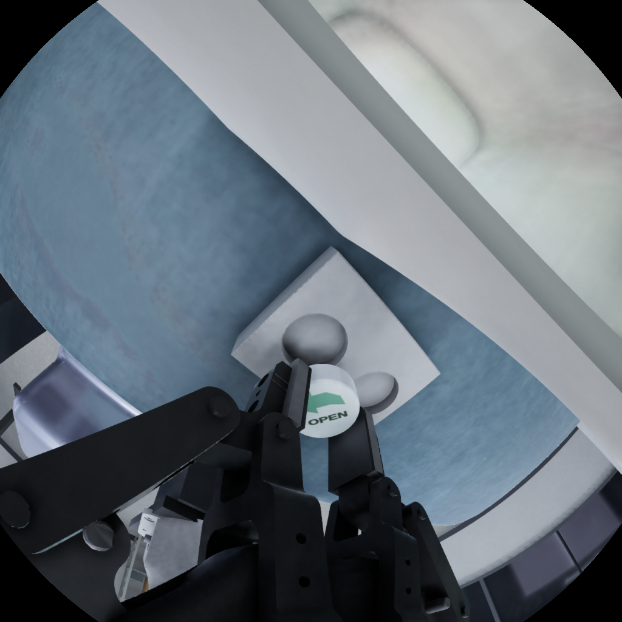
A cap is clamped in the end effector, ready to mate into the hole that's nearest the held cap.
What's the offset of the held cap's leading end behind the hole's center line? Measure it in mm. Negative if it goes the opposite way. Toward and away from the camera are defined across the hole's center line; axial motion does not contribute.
12
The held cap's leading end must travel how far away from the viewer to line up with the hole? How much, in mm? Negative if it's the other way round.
-12
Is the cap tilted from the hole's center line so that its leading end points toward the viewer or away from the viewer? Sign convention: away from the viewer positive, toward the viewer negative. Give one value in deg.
6
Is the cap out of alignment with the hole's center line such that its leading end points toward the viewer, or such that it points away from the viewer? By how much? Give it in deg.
6 degrees away
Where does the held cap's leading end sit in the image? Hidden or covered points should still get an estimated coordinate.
(321, 394)
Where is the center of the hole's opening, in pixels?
(314, 344)
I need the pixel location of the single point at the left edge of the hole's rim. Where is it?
(281, 350)
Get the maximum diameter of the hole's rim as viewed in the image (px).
67
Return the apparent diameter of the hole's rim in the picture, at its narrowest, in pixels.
58
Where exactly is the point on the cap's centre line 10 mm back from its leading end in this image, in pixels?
(322, 406)
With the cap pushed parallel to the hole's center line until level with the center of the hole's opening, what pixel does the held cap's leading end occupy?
(316, 363)
